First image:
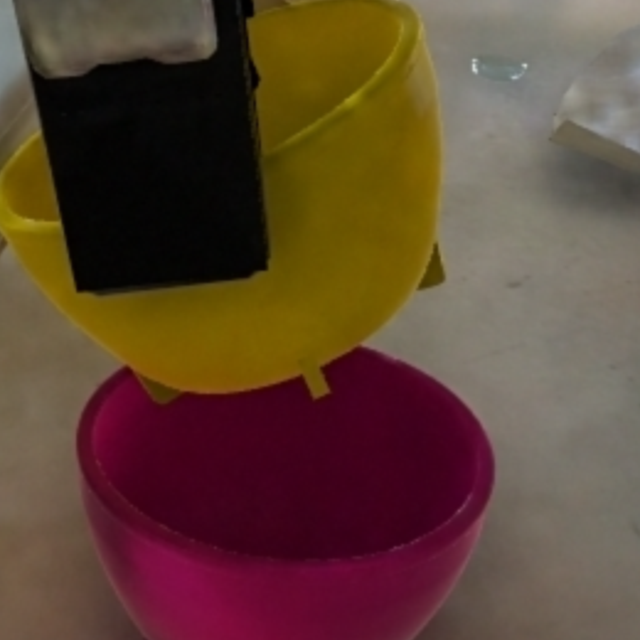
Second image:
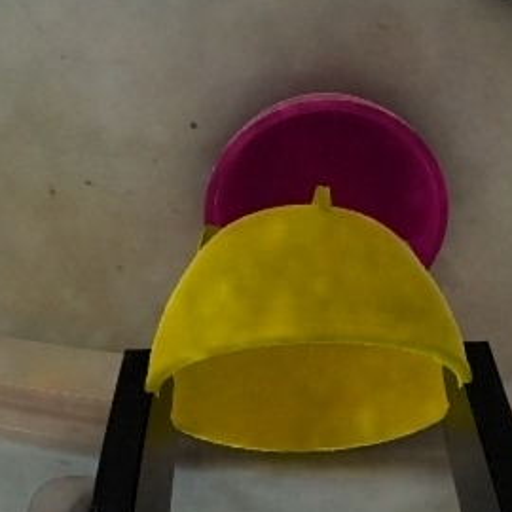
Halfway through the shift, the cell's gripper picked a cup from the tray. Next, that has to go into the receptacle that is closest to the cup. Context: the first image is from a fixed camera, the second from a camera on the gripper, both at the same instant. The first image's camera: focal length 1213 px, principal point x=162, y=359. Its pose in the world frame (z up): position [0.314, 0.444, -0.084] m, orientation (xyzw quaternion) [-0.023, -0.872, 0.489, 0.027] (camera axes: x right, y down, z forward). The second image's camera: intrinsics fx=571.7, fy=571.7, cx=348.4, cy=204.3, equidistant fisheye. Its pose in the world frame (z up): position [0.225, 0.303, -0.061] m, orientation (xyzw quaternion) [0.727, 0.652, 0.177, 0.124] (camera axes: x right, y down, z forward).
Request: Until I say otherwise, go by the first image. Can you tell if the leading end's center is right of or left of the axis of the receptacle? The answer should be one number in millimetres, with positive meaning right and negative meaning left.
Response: -0.6
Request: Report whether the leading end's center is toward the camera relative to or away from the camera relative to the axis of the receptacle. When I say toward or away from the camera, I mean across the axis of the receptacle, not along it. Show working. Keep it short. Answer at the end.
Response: The first image: leading end at x=290, y=320, receptacle at x=284, y=432
The second image: leading end at x=303, y=254, receptacle at x=327, y=223
Let g be the gap along the axis, d the offset away from the first image's camera, and s the offset to the right in the first image
s ≈ -0.6 mm
In the first image it looks 15.7 mm out along the axis: 0.82 g + 0.57 d = 15.7
In the second image it looks -6.1 mm across the axis (right is positive): -0.97 d + 0.22 s = -6.1
Solving: g = 14.9 mm, d = 6.2 mm
=> Away
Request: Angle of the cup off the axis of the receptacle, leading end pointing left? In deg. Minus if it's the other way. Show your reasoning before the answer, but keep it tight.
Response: Leading end at x=290, y=320
10 mm back along its center line: x=263, y=261
If it were straight, that would be at x=296, y=256
The difference has a component of 31.6 px left
At about 7.39 px/mm, that's 31.6 / 7.39 = 4.3 mm
Its back end leans asin(4.3 / 10) = 25° that way, so its leading end points right
=> -25
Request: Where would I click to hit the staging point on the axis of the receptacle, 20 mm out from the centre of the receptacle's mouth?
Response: x=295, y=309
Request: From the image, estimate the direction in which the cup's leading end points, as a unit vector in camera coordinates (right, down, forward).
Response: [0.41, 0.79, 0.46]
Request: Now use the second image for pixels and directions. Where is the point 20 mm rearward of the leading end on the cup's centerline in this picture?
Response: x=306, y=339
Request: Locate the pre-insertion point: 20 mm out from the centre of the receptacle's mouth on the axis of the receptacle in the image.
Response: x=333, y=266
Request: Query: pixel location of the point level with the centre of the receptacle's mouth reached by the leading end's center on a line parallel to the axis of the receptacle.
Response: x=301, y=223
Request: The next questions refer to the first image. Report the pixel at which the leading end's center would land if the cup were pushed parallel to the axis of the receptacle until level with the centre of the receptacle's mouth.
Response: x=282, y=409
